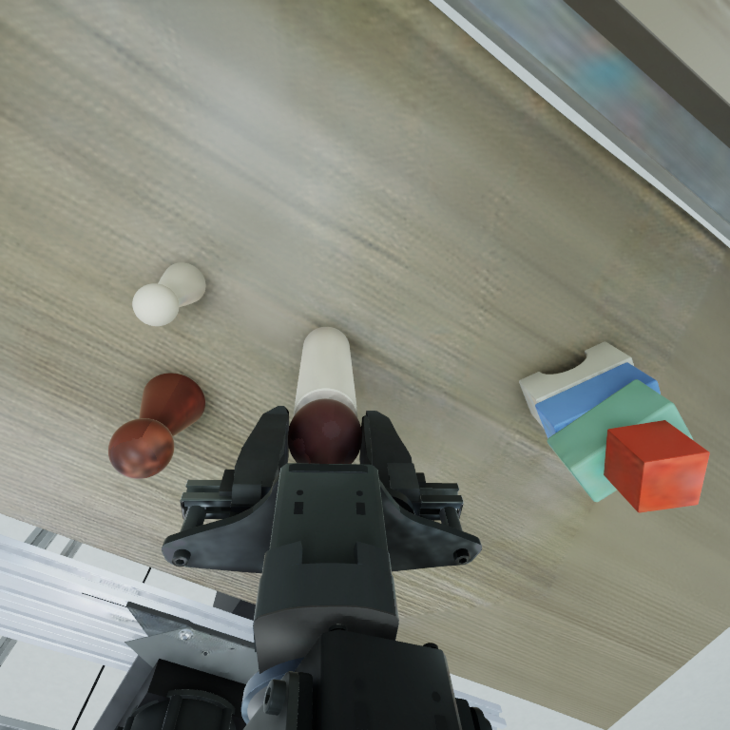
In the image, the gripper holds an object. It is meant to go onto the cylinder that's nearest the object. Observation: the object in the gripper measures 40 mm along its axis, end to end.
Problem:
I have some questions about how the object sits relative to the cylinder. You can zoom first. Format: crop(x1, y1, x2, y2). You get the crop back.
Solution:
crop(270, 360, 410, 500)
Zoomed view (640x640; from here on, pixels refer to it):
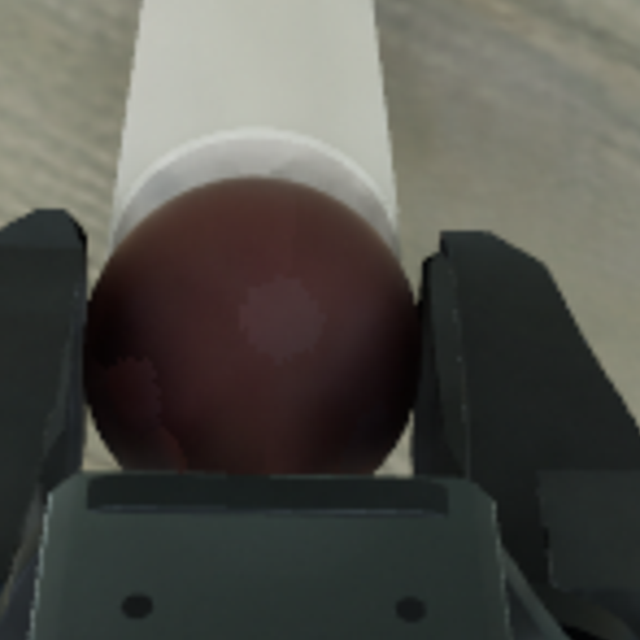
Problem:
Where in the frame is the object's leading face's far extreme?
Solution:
(252, 428)
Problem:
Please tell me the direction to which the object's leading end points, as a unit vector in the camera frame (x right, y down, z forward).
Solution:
[-0.07, -0.37, 0.93]
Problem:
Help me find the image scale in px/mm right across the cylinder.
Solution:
10.2
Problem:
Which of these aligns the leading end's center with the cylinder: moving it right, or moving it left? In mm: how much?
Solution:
0.0 mm
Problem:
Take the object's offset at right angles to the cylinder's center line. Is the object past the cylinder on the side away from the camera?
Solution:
Yes
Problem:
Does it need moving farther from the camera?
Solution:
No.
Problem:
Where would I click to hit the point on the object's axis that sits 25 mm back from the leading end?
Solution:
(251, 441)
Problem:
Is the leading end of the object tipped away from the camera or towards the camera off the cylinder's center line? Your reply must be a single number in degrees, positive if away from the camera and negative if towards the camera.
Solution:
+1
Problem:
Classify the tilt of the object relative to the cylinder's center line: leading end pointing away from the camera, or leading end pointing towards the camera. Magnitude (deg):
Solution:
away, 1°
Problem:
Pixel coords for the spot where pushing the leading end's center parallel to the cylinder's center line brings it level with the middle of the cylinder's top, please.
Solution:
(254, 298)
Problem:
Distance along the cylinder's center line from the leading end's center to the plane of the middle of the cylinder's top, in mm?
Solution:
0.8 mm
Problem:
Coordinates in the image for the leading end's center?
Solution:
(254, 302)
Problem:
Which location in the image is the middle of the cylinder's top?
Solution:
(254, 269)
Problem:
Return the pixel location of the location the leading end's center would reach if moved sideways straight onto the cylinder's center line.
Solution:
(254, 273)
